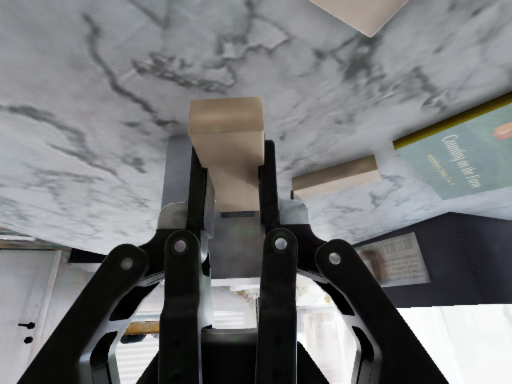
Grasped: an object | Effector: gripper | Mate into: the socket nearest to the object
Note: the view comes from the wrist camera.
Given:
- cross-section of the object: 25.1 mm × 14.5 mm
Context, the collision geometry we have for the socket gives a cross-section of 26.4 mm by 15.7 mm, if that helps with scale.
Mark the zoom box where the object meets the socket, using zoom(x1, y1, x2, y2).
zoom(170, 90, 320, 240)
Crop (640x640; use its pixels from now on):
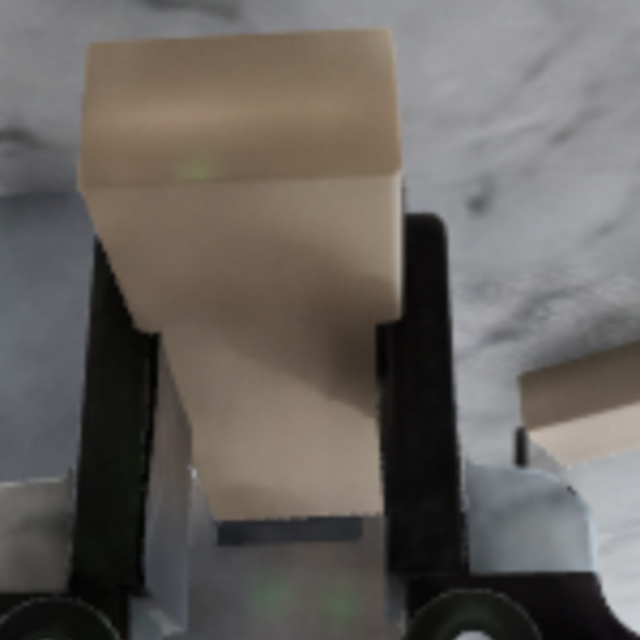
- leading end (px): (306, 468)
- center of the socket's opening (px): (271, 493)
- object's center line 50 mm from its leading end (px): (270, 272)
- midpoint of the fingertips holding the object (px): (281, 268)
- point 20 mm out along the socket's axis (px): (256, 439)
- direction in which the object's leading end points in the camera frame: [0.02, 0.41, 0.91]
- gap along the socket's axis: 14.3 mm
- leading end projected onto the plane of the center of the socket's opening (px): (313, 505)
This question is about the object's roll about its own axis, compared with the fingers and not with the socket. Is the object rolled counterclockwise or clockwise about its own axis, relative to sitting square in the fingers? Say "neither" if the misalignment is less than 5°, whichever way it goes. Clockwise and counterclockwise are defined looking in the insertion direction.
neither
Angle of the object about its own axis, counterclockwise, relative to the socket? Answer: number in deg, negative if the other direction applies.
1
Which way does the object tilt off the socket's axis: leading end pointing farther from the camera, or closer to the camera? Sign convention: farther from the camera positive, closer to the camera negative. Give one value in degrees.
0
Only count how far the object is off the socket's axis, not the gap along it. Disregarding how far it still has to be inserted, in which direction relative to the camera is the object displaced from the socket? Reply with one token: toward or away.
toward
